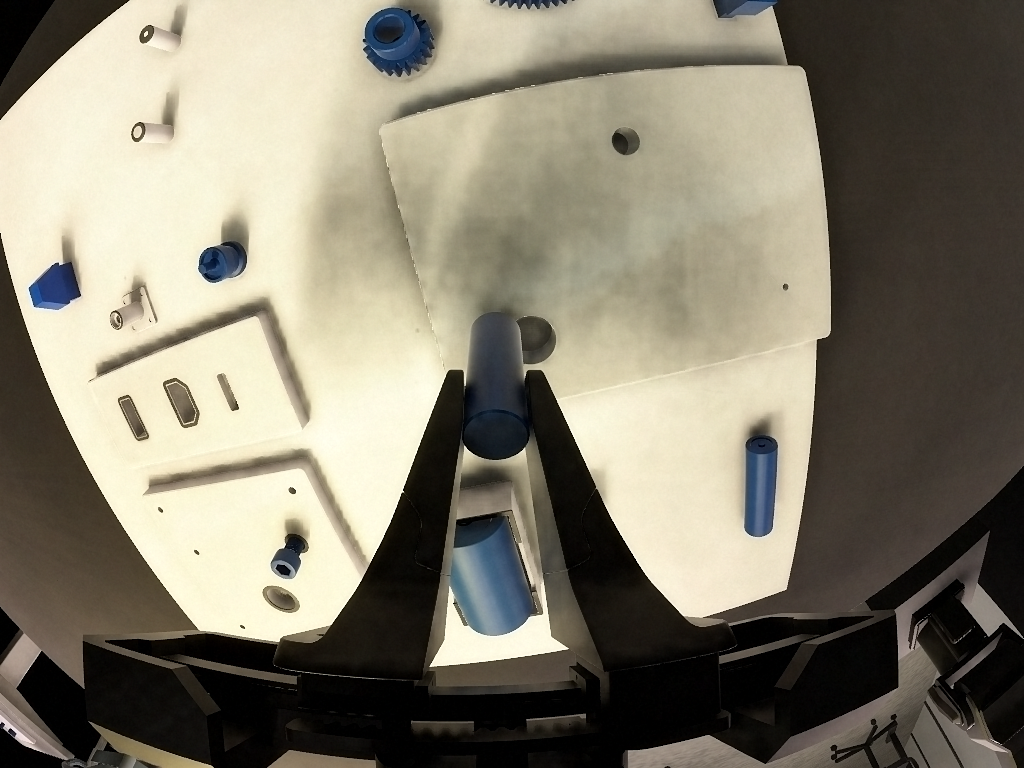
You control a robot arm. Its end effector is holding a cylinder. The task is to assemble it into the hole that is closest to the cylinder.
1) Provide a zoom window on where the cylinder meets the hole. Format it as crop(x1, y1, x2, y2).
crop(370, 240, 580, 450)
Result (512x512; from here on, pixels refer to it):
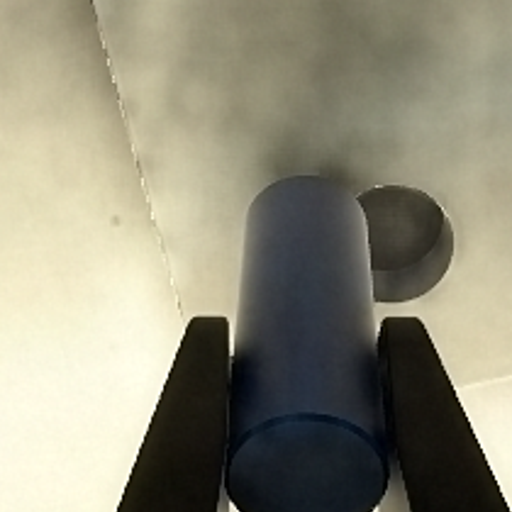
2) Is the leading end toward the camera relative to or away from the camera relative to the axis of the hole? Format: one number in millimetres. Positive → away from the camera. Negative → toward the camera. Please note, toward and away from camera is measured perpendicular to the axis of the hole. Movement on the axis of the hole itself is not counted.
-5
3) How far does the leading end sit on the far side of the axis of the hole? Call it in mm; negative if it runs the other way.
-5
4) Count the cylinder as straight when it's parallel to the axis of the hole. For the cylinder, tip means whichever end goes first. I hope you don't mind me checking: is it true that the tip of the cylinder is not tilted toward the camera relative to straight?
No
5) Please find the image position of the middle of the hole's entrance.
(392, 245)
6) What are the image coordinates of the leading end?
(305, 228)
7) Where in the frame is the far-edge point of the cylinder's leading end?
(310, 279)
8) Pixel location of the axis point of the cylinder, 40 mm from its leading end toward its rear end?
(305, 421)
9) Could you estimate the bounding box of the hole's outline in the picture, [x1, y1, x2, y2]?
[331, 186, 453, 302]
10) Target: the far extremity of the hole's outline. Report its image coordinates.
(396, 302)
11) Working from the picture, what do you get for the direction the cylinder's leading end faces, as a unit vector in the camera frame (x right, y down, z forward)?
[-0.03, -0.58, 0.81]
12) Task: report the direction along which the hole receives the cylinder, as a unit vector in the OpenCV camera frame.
[-0.02, -0.39, 0.92]
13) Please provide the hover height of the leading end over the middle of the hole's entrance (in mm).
5 mm
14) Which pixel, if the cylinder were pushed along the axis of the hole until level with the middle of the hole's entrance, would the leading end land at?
(305, 217)
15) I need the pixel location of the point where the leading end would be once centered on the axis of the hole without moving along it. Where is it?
(394, 257)
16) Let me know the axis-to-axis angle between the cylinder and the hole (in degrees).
13 degrees
